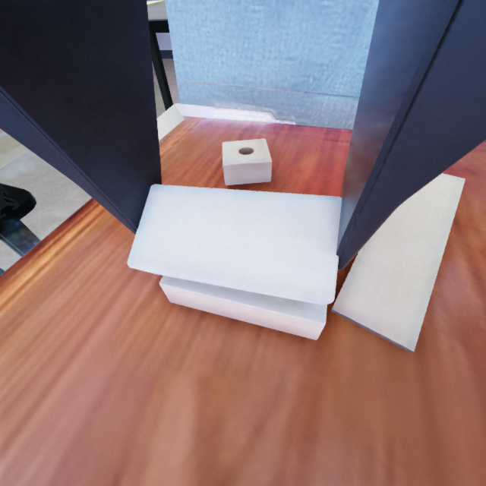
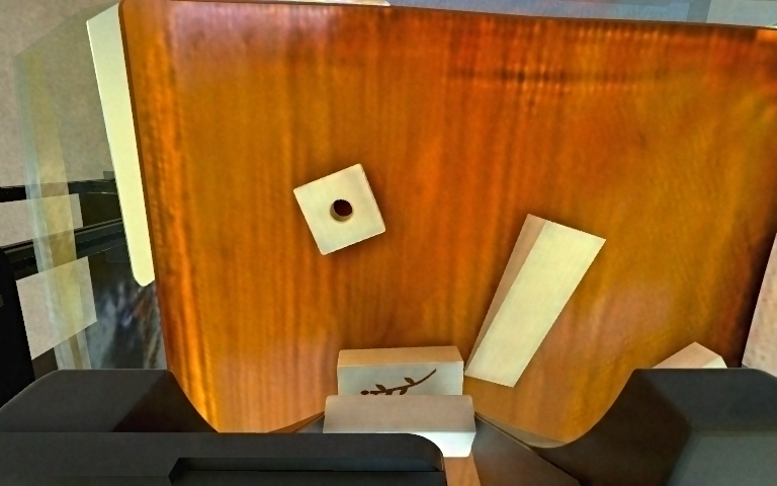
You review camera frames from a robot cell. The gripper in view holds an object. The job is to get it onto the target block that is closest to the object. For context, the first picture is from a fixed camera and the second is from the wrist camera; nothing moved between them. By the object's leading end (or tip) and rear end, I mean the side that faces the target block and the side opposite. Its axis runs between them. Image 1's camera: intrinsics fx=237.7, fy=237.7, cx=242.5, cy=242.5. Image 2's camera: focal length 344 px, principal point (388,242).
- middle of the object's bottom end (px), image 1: (239,246)
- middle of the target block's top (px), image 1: (246,268)
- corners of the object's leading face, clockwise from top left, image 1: (172,201), (337,216), (328,306), (152,273)
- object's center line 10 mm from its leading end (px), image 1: (231,238)
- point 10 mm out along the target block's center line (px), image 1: (245,251)
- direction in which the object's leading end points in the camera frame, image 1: [0.23, 0.27, 0.94]
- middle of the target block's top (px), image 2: (401,390)
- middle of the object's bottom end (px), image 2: (398,409)
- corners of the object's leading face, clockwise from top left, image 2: (326,394), (471,393), (463,422), (334,422)
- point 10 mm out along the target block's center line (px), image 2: (402,405)
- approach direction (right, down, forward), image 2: [-0.05, -0.24, 0.97]
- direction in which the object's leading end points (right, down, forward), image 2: [0.01, -0.65, 0.76]
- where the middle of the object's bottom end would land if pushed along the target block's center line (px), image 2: (396,391)
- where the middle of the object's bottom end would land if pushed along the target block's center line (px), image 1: (241,267)

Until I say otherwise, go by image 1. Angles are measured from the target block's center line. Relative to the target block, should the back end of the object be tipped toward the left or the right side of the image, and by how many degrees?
Toward the right side, 12.2 degrees

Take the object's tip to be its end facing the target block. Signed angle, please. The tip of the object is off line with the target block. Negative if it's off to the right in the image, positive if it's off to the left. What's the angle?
-12.2°

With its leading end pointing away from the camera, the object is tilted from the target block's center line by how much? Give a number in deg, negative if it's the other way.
24.5

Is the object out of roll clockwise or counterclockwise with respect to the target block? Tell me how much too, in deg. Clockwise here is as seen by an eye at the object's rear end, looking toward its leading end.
counterclockwise, 1.3°
